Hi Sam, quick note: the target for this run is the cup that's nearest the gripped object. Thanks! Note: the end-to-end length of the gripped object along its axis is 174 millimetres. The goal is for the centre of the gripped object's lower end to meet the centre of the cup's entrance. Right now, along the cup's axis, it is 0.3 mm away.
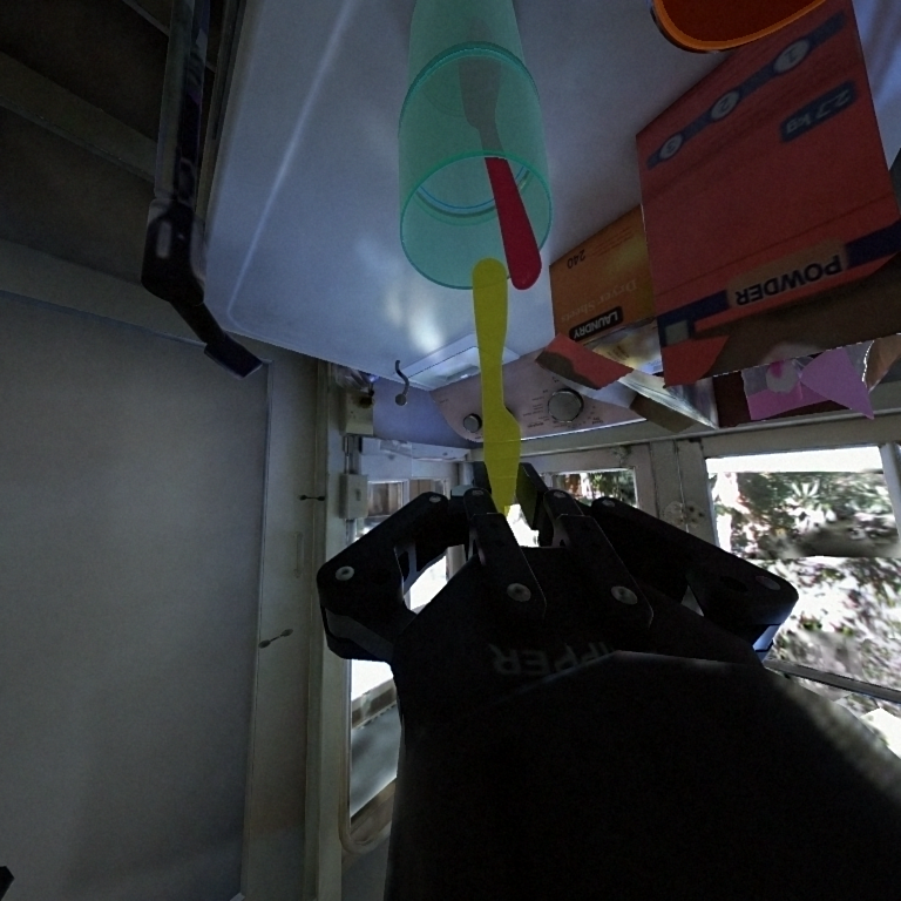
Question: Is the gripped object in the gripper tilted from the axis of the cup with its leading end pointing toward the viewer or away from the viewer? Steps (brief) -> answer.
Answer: If it were straight, the gripped object would be seen about 49° from end-on
It's seen about 54° from end-on
Its back end leans 54 - 49 = 5° away from the viewer, so its leading end points toward the viewer
So: toward

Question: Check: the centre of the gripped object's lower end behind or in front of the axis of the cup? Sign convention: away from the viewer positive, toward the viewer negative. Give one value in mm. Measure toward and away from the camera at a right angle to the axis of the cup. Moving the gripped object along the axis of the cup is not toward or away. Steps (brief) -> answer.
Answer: Leading end at (488, 258), cup at (474, 238)
Gap along the axis ≈ 0.3 mm
Pushed straight in, it lands at (488, 258)
Its miss has a component of 21.7 px away from the viewer
Scale that way ≈ 1.37 px/mm
Offset = 21.7 / 1.37 = 15.8 mm
So: +15.8

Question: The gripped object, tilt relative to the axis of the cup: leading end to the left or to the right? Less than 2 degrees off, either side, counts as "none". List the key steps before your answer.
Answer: Leading end at (488, 258)
50 mm back along its center line: (491, 336)
If it were straight, that would be at (493, 333)
The difference has a component of 1.5 px to the left
At about 1.67 px/mm, that's 1.5 / 1.67 = 0.9 mm
Its back end leans asin(0.9 / 50) = 1° that way, so its leading end points to the right
So: none

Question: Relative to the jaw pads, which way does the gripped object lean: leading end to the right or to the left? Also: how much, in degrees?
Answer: left, 4 degrees

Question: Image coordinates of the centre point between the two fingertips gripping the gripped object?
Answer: (500, 476)

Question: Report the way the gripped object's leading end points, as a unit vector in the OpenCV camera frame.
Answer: [-0.03, -1.00, 0.06]

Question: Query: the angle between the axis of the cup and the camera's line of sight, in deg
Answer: 46 degrees

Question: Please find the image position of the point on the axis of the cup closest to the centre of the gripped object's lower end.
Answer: (474, 239)
